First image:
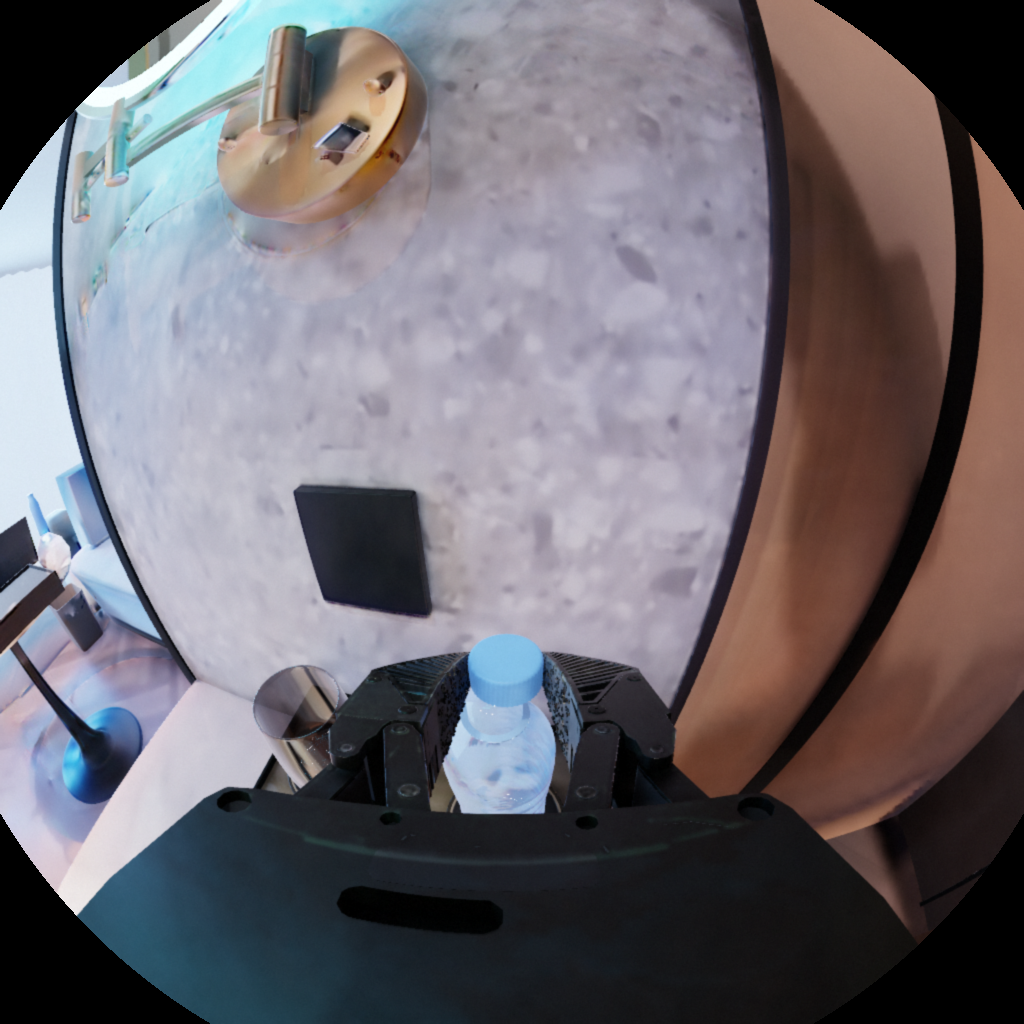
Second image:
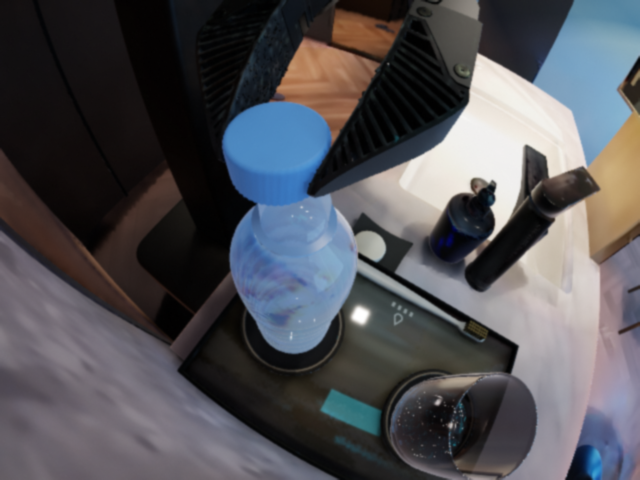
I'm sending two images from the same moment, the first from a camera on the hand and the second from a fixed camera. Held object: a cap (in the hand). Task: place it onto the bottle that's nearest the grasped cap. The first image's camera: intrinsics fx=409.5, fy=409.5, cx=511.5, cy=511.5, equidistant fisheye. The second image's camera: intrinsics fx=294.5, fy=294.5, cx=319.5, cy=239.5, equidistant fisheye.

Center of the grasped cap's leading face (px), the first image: (506, 680)
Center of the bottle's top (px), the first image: (494, 700)
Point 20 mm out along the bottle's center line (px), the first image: (492, 672)
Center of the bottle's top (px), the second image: (294, 200)
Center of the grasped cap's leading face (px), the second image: (278, 165)
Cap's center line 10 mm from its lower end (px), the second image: (276, 142)
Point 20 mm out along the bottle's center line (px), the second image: (295, 157)
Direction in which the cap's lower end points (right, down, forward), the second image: [-0.06, 0.45, 0.89]
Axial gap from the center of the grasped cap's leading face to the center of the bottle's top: 1.45 cm
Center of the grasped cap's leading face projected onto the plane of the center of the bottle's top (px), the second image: (279, 194)
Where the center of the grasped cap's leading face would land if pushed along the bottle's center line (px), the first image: (507, 699)
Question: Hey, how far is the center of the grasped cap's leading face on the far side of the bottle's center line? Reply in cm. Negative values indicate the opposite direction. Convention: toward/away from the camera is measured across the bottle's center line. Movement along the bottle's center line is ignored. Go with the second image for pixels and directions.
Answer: 0.25
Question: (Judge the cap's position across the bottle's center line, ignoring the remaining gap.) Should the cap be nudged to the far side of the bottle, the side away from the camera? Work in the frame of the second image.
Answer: No
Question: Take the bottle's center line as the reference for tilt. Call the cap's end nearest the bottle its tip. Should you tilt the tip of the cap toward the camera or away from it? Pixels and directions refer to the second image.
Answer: toward
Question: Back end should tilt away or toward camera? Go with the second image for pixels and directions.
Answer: away
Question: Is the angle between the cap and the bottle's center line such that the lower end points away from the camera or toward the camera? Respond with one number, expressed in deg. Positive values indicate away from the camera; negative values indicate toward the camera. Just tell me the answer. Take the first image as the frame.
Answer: -4
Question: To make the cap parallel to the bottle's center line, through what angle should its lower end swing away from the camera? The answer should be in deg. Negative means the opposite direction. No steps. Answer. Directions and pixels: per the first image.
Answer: 4
